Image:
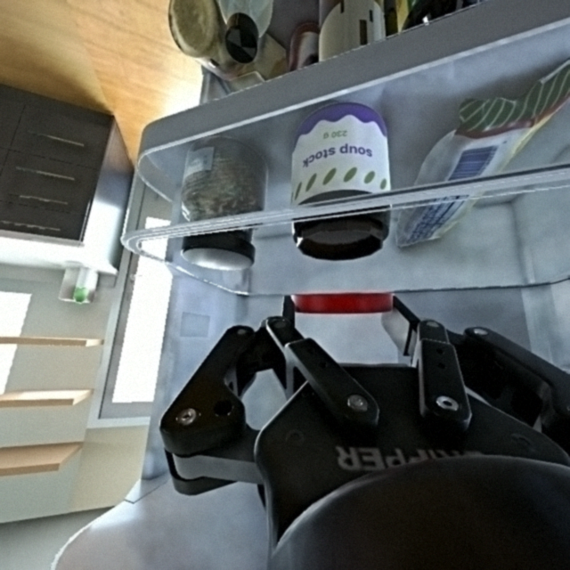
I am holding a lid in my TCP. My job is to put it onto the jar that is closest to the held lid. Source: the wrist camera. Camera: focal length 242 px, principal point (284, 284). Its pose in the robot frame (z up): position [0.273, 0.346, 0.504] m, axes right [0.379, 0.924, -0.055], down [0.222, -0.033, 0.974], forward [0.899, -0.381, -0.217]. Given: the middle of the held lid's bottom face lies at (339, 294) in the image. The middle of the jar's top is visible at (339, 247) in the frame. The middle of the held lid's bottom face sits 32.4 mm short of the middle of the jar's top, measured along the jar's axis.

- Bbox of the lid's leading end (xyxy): [291, 292, 392, 295]
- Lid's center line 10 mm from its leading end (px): (339, 309)
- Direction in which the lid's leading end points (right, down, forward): [-0.02, -1.00, 0.05]
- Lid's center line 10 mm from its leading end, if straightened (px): (339, 309)
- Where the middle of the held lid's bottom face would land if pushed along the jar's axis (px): (339, 247)
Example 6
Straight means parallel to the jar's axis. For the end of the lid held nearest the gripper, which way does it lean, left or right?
right
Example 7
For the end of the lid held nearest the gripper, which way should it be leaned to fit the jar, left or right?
left
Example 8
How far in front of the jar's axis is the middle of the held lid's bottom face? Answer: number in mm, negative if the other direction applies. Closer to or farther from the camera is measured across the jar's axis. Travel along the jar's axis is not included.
0
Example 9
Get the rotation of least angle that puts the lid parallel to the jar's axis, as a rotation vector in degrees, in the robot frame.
[0, -10, 0]
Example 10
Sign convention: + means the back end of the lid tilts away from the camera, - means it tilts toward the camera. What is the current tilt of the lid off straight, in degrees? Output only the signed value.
+10
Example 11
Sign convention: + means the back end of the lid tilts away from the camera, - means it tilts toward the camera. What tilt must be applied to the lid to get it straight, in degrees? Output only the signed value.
-10
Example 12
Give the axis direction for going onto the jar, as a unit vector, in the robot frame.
[0.00, 0.00, -1.00]
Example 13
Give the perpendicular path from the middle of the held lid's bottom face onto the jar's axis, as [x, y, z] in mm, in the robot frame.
[-0.3, -0.5, 0.0]
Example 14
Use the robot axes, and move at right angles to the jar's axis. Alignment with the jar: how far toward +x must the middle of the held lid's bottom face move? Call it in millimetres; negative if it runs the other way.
0
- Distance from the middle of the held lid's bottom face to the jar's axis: 1 mm
